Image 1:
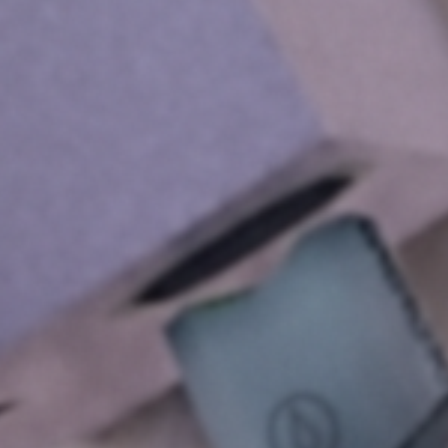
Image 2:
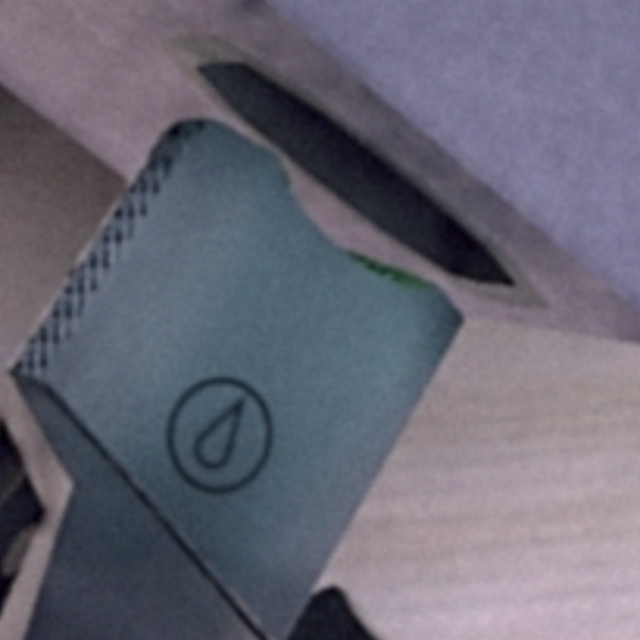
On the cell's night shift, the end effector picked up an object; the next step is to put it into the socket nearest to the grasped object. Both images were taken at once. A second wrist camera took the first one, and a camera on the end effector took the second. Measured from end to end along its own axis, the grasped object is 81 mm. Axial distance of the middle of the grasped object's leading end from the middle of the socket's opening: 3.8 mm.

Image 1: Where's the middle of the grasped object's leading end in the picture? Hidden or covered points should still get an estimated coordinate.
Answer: [268, 274]
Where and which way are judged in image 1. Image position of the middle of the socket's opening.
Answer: [242, 242]
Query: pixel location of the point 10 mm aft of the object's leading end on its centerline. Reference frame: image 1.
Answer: [310, 361]
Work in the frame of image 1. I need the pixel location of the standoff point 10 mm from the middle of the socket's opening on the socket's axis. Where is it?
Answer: [288, 328]
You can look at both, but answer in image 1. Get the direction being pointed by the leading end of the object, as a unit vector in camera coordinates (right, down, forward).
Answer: [-0.44, -0.85, 0.28]
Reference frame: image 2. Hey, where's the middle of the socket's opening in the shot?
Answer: [356, 177]
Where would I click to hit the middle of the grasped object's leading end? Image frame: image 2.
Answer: [315, 224]
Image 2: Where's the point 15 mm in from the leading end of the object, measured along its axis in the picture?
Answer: [203, 410]
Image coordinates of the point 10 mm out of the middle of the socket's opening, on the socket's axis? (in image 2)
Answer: [276, 300]
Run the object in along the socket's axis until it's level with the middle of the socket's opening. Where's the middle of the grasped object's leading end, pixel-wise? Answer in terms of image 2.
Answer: [346, 178]
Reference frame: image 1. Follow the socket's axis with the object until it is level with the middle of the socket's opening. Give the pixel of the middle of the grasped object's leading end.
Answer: [250, 241]
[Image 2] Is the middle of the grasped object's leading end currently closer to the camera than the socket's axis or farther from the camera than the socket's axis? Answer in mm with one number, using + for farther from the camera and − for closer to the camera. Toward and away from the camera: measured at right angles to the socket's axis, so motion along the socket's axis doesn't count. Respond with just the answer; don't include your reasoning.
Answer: 1.7
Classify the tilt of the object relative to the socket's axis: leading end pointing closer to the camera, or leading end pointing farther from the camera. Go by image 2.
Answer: Farther
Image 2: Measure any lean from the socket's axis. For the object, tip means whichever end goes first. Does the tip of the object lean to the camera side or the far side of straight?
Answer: It leans to the far side, by 5°.
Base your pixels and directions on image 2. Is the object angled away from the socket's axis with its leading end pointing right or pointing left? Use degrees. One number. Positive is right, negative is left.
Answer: -2
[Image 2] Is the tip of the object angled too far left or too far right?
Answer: Too far left
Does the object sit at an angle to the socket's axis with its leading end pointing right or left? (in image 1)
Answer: Right
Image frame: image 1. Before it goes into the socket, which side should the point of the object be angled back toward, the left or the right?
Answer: It should be angled back toward the left.
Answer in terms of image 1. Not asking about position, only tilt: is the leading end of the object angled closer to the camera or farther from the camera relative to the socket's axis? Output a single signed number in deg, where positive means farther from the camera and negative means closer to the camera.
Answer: 5
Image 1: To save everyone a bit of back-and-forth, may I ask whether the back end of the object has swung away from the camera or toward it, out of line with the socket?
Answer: Toward
